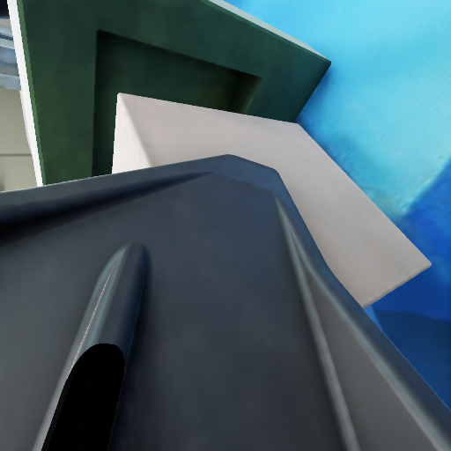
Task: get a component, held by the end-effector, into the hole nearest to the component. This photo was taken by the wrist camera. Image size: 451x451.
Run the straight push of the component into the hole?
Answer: No. Tilt the component's rear end 5° right and 4° farther from the camera, pivoting on its leading end. Move the component 3.1 mm right and 1.4 mm closer to the camera. Then push it straight in.
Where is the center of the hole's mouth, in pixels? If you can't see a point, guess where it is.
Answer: (176, 139)
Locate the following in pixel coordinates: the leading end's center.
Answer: (199, 185)
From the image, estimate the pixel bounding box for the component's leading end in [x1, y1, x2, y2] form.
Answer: [106, 91, 298, 242]
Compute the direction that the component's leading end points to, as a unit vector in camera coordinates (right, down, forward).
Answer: [-0.43, -0.78, 0.46]
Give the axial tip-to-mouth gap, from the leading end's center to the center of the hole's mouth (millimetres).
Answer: 23.1 mm
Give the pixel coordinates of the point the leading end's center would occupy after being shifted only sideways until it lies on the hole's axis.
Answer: (204, 178)
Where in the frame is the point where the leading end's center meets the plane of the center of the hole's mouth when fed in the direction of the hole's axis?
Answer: (171, 145)
